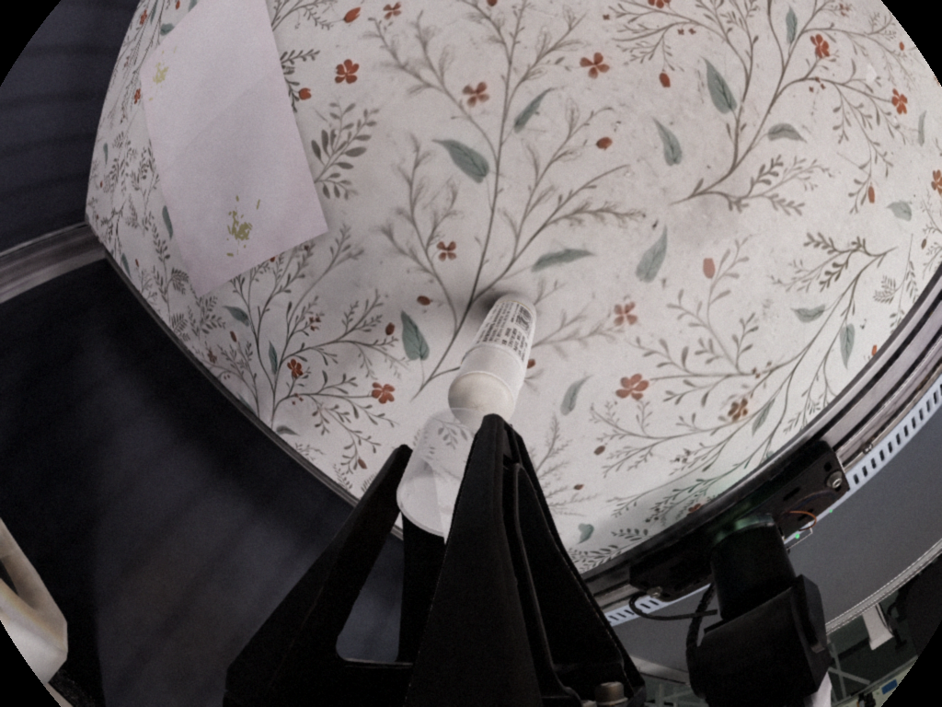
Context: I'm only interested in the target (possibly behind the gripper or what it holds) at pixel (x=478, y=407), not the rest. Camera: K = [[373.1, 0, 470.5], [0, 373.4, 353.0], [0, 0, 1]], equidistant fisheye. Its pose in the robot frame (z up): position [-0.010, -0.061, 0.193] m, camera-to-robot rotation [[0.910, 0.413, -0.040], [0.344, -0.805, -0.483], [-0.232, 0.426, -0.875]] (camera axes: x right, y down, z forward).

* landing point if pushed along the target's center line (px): (479, 407)
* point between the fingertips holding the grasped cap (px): (452, 447)
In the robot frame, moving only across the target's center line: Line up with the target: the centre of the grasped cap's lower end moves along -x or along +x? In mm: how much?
-x, 0.2 mm
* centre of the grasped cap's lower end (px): (464, 443)
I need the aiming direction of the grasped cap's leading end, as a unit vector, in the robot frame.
[-0.07, 0.03, -1.00]
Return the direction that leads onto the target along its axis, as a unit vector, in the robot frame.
[0.00, 0.00, -1.00]
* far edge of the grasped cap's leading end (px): (453, 470)
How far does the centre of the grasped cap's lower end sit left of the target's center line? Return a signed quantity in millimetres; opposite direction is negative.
-0.2
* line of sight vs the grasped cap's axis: 44°
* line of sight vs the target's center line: 36°
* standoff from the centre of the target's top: 19.1 mm
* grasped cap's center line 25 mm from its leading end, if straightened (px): (439, 506)
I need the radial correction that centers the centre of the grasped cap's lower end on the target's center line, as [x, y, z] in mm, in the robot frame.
[-0.2, -0.2, 0.0]
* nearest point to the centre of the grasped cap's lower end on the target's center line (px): (464, 443)
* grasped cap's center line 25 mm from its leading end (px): (444, 510)
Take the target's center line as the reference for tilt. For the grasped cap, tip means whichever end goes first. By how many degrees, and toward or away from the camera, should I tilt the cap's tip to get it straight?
2 degrees, away from the camera.
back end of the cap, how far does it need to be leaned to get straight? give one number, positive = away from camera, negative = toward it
-2°
